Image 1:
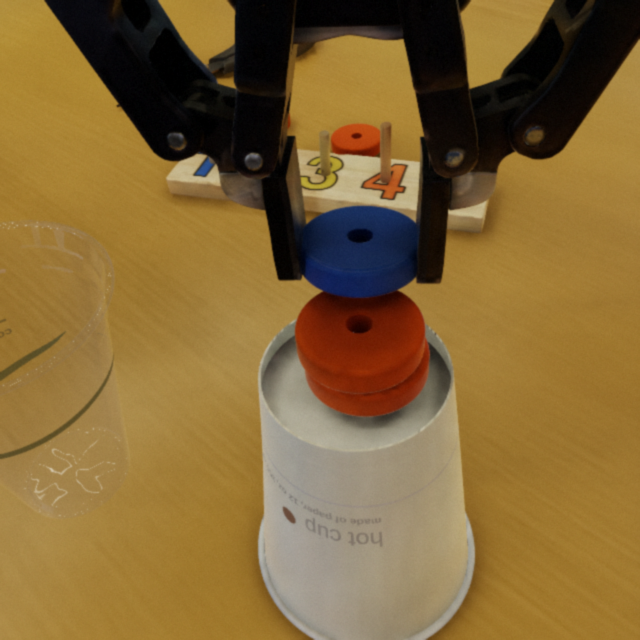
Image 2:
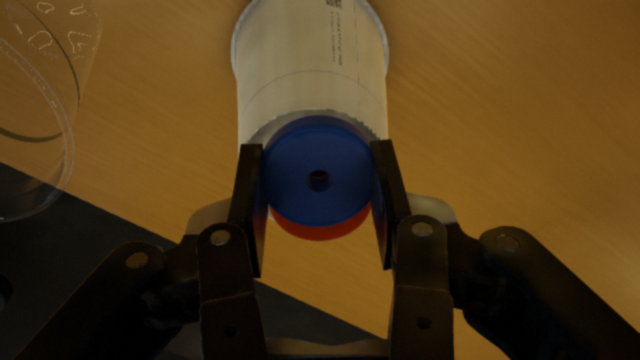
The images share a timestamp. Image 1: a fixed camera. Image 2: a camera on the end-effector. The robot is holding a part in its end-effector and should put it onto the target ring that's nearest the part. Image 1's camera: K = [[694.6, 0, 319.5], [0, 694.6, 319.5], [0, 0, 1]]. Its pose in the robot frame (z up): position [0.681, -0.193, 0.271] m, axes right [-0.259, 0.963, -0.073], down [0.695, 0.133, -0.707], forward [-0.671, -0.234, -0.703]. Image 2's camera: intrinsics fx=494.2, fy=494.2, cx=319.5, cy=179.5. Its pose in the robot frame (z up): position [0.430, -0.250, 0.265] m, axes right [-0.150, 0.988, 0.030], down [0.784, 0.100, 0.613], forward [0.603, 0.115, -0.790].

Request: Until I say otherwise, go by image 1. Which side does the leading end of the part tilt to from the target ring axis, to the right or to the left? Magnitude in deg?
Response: Left, 1 degree
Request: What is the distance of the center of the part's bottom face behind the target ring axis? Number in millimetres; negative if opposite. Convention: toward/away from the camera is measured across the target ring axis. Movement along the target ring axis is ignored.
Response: 21.5
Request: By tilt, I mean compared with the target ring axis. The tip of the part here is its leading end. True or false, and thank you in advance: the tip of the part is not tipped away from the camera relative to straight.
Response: True
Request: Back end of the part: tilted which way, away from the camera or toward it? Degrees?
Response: Away from the camera, 6°
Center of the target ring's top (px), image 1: [359, 323]
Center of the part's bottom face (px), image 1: [360, 263]
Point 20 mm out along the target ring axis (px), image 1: [356, 270]
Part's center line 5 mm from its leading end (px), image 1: [360, 249]
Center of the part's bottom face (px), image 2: [318, 165]
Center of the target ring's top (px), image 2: [320, 206]
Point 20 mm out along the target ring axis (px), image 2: [322, 246]
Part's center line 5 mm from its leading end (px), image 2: [318, 173]
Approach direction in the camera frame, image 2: [-0.03, -0.61, 0.79]
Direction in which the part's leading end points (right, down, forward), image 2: [-0.03, -0.53, 0.85]
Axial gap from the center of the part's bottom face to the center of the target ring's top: 4.2 mm
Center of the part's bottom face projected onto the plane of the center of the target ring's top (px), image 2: [317, 158]
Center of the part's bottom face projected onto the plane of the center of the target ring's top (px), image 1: [361, 273]
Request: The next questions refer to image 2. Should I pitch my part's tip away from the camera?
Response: No.
